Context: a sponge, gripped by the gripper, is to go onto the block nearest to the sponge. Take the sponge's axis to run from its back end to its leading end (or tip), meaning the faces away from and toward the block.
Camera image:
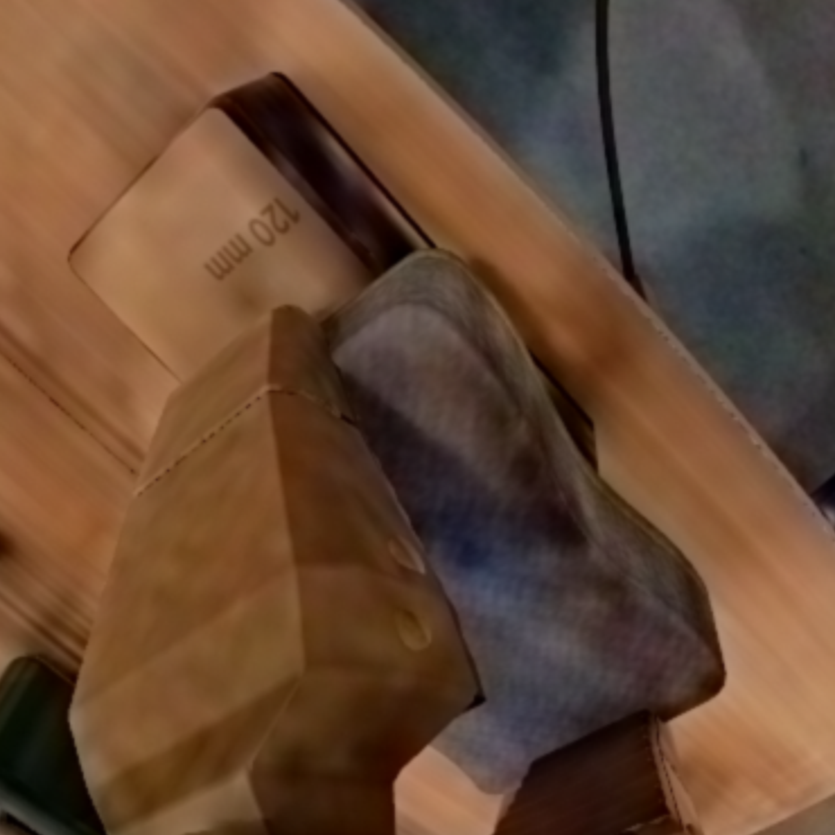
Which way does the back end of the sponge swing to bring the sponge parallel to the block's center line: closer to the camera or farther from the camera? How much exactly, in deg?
1 deg farther

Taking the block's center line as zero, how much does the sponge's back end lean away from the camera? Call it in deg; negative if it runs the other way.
-1

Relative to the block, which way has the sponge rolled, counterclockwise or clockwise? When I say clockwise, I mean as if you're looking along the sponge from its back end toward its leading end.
clockwise

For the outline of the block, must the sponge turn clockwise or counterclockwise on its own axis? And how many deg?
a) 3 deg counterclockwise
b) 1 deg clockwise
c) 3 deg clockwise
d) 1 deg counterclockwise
a

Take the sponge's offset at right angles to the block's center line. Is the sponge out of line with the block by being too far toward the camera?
No

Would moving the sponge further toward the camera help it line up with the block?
Yes

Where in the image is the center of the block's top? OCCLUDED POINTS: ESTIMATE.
[333, 390]

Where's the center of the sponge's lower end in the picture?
[464, 519]

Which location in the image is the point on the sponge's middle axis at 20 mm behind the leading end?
[457, 572]

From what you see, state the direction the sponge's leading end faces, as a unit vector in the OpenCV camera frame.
[0.09, -0.45, 0.89]

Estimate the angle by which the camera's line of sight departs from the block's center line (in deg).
30

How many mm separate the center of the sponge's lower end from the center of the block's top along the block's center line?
1.7 mm

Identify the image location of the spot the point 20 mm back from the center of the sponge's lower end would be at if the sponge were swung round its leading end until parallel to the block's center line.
[457, 573]
